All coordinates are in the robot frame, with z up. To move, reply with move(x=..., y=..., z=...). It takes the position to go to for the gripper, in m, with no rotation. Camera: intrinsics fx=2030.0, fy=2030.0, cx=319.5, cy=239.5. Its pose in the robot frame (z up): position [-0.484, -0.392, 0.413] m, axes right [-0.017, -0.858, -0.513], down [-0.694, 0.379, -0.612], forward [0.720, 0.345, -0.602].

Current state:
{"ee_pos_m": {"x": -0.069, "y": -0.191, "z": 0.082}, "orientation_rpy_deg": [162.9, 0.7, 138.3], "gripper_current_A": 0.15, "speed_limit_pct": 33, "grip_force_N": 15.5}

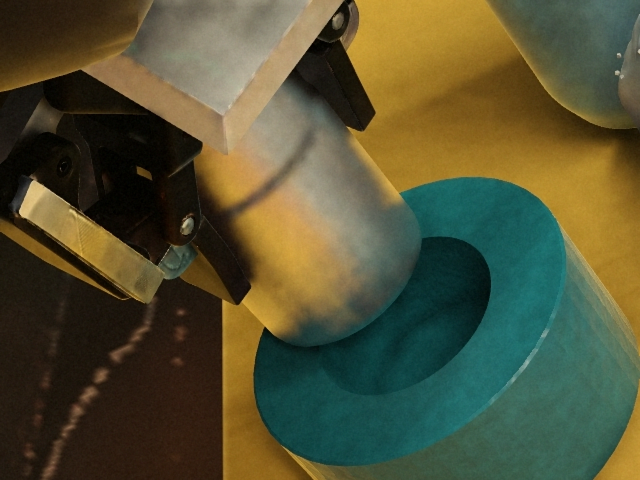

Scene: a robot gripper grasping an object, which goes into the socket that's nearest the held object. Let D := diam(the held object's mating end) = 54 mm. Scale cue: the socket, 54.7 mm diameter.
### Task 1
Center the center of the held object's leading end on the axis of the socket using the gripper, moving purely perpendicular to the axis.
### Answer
move(x=-0.088, y=-0.206, z=0.082)
